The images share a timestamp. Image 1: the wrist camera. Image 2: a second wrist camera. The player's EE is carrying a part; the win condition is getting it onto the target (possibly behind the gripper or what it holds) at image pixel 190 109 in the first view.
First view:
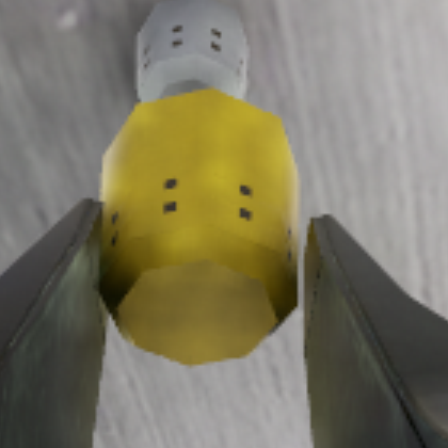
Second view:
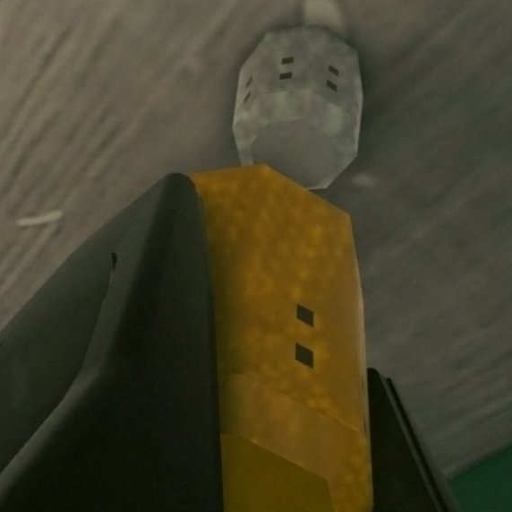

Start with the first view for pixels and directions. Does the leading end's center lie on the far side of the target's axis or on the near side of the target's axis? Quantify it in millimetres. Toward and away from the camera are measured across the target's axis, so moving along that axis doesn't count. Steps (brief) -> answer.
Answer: The first view: leading end at (201, 164), target at (190, 109)
The second view: leading end at (237, 265), target at (292, 155)
Let g be the gap along the axis, d the offset away from the first view's camera, and s the offset to the right in the first view
s ≈ 1.9 mm
In the first view it looks 7.5 mm out along the axis: 0.55 g + 0.83 d - 0.01 s = 7.5
In the second view it looks 12.4 mm out along the axis: 0.56 g - 0.56 d - 0.61 s = 12.4
Solving: g = 20.0 mm, d = -4.2 mm
=> 4.2 mm to the near side

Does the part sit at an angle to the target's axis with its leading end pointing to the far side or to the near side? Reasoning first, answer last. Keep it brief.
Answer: Leading end at (201, 164)
20 mm back along its center line: (198, 268)
If it were straight, that would be at (199, 259)
The difference has a component of 9.0 px to the far side
At about 6.03 px/mm, that's 9.0 / 6.03 = 1.5 mm
Its back end leans asin(1.5 / 20) = 4° that way, so its leading end points to the near side
=> near side

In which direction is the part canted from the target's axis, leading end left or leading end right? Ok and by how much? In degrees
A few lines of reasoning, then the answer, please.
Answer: Leading end at (201, 164)
20 mm back along its center line: (198, 268)
If it were straight, that would be at (199, 259)
The difference has a component of 1.1 px left
At about 8.03 px/mm, that's 1.1 / 8.03 = 0.1 mm
Its back end leans asin(0.1 / 20) = 0° that way
=> 0°
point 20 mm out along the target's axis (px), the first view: (187, 188)
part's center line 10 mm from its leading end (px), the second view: (230, 333)
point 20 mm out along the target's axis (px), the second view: (279, 261)
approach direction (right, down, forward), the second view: [0.19, -0.57, 0.80]
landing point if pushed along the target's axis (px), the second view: (257, 161)
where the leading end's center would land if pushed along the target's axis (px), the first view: (203, 86)

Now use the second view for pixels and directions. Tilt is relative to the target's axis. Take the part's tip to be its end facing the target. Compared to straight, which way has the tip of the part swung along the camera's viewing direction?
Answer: Away from the camera

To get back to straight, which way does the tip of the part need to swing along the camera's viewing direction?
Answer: Toward the camera

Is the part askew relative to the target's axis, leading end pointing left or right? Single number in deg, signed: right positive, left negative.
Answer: -3
